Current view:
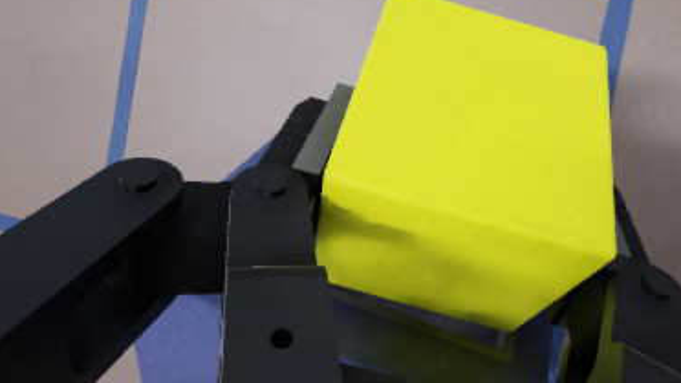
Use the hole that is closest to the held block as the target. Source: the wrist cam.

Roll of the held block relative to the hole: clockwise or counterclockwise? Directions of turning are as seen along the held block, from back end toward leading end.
Counterclockwise
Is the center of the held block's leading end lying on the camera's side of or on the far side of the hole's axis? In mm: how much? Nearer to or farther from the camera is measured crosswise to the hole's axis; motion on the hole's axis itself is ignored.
Camera's side, 5 mm
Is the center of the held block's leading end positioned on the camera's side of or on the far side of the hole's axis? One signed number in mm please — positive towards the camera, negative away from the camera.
+5
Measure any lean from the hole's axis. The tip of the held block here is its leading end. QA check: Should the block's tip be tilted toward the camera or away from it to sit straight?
The tip should be tilted 23° toward the camera.
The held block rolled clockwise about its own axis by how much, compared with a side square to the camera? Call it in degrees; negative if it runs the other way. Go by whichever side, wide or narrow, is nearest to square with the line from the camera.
-14
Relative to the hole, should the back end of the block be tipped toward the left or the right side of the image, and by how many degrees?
Toward the left side, 8 degrees
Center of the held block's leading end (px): (430, 213)
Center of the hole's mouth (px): (424, 236)
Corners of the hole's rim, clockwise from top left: (372, 161), (531, 208), (502, 351), (288, 272)
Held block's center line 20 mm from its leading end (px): (450, 176)
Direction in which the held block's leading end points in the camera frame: [-0.18, 0.58, 0.79]
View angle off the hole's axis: 48 degrees
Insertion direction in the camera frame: [-0.12, 0.87, 0.49]
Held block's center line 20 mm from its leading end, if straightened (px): (442, 149)
